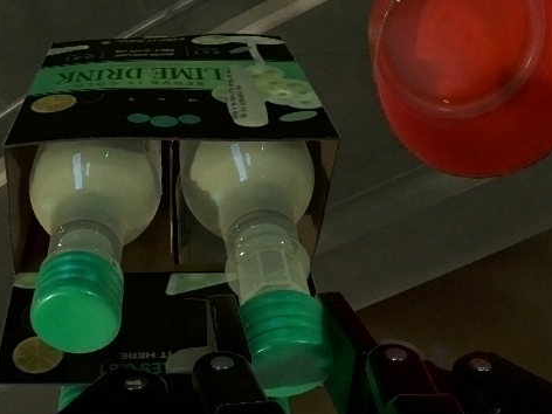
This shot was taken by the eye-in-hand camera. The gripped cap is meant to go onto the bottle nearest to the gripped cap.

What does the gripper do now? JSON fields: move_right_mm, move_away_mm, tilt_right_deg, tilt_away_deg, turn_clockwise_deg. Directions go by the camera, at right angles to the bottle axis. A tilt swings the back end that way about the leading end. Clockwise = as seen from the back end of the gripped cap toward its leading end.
{"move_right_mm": 0.1, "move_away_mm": -0.2, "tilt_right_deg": 1, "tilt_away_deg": -7, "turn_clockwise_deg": 0}
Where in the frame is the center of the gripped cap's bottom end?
(277, 319)
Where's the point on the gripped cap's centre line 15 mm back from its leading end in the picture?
(285, 364)
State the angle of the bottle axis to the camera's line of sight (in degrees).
44°
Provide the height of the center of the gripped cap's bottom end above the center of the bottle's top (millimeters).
4.7 mm
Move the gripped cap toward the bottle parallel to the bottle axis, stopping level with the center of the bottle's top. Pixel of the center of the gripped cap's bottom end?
(275, 307)
